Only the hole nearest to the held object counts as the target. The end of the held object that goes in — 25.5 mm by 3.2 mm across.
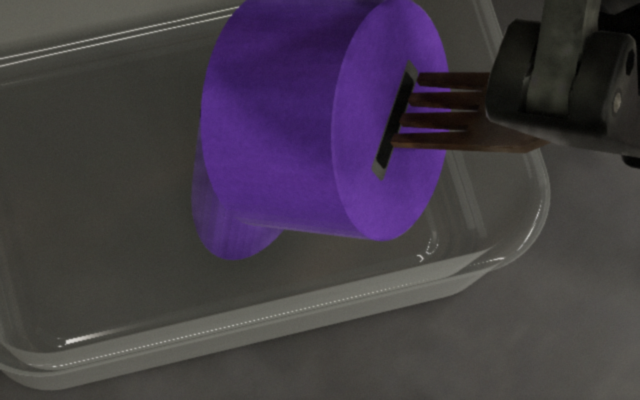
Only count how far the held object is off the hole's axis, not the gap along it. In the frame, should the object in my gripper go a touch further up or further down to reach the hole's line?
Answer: down

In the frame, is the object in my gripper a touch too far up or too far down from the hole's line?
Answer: up

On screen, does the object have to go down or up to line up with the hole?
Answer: Down

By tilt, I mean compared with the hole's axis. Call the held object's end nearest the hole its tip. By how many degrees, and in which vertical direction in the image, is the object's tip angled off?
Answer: 3° down

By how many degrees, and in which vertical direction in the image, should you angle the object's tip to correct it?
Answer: 3° up

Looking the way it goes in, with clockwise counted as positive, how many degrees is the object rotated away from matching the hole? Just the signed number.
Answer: +7

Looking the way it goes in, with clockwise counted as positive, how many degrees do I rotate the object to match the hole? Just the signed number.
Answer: -7

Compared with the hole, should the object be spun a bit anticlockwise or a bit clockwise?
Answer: anticlockwise

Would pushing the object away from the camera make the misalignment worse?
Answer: No

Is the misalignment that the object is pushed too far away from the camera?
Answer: No

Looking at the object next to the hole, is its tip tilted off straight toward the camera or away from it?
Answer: Its tip is tilted off away from the camera.

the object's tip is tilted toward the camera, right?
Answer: no

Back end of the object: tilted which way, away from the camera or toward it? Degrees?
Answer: Toward the camera, 5°
